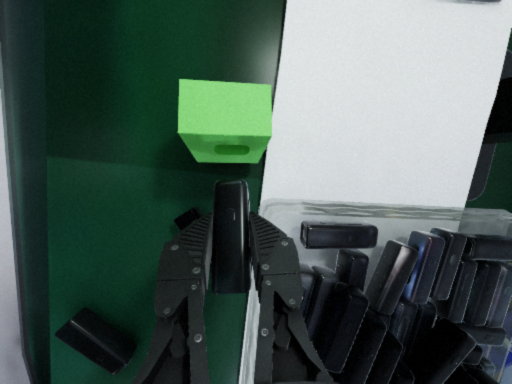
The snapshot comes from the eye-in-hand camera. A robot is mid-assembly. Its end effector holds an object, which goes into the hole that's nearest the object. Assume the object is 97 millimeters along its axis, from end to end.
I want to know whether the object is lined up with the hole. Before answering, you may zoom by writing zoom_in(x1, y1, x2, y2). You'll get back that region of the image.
zoom_in(150, 110, 350, 310)
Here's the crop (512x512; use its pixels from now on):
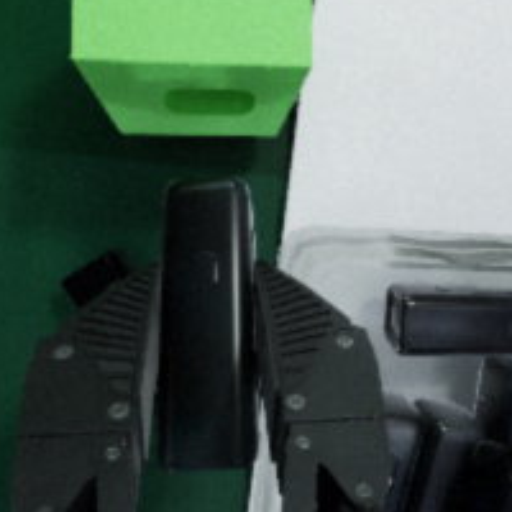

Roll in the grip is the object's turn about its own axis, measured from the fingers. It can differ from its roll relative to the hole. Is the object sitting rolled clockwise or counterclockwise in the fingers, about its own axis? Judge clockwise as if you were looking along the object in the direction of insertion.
Counterclockwise

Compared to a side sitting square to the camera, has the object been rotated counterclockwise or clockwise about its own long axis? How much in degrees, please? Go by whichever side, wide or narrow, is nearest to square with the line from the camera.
Counterclockwise, 8 degrees

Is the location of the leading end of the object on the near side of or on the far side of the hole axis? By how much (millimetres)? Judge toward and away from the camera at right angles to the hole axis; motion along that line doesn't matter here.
Can't tell exactly from this view: somewhere between 8.0 mm to the near side and 7.0 mm to the far side. I'd look again from closer, or from another side.

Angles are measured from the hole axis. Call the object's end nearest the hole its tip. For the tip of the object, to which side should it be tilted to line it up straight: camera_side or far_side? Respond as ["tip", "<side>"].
["tip", "camera_side"]

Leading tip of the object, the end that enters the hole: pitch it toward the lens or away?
Toward the lens

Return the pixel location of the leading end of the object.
(209, 189)

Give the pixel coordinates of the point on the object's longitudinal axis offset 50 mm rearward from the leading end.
(210, 319)

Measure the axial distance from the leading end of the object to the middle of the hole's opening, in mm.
34.2 mm

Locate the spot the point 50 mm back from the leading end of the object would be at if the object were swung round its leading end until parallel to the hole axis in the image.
(209, 320)
